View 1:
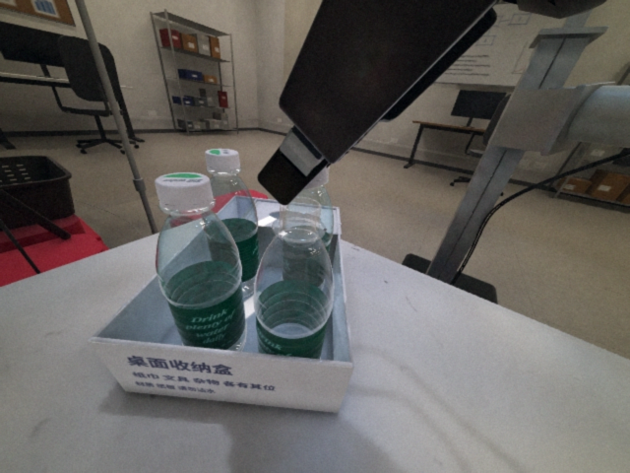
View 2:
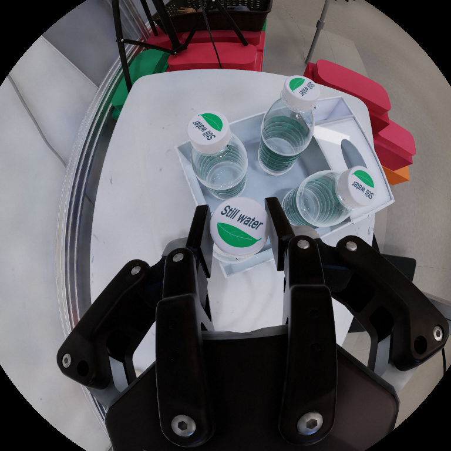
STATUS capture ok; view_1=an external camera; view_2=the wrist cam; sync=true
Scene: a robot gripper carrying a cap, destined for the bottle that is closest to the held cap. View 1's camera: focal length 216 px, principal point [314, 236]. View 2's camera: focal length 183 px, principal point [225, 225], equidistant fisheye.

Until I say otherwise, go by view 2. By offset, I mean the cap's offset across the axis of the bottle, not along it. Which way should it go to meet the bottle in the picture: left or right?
Left
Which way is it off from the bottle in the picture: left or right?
Right
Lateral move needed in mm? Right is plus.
-8.4 mm
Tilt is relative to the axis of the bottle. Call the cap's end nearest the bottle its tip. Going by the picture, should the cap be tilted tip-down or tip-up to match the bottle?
tip-up
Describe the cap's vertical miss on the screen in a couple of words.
Too far up
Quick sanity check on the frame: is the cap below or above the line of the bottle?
Above
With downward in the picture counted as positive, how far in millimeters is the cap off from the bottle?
-4.7 mm
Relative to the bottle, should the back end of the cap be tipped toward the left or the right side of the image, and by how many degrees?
Toward the right side, 2 degrees
